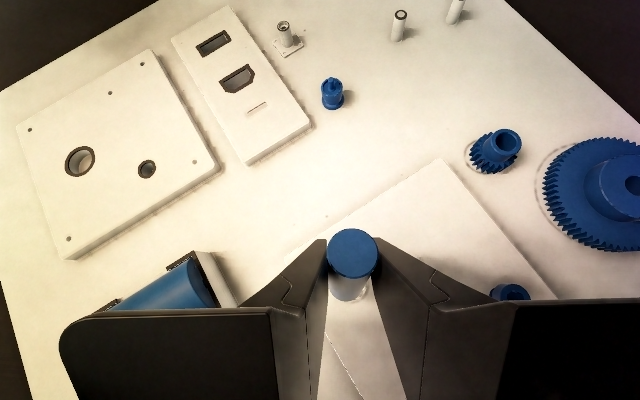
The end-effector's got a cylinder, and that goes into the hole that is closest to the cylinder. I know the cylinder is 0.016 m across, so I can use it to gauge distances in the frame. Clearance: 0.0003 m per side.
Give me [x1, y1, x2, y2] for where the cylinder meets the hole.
[280, 220, 400, 340]
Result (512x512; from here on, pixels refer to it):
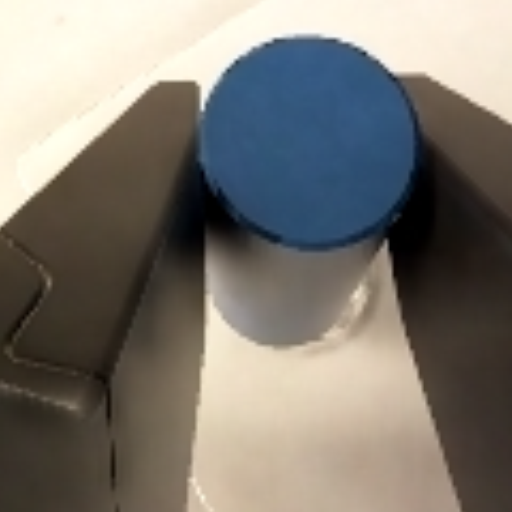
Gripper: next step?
Tilt the cylinder's tail end 4° to the left and 13° toward the bottom of the picture, pivoting on its leading end. Shift the cylinder 2.3 mm to the right and 0.7 mm toward the bottom of the picture. Then slide it straight in.
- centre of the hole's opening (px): (300, 270)
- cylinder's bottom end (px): (279, 270)
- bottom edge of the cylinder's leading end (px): (282, 348)
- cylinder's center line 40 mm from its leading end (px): (302, 170)
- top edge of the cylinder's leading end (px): (277, 196)
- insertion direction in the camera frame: [0.10, 0.24, 0.97]
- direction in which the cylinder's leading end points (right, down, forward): [0.03, 0.46, 0.89]
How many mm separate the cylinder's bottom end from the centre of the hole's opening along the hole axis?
Unclear when looking along the axis: probably 6 to 23 mm. A look from the side would settle it.
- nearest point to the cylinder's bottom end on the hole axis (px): (301, 276)
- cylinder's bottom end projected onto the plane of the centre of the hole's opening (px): (281, 264)
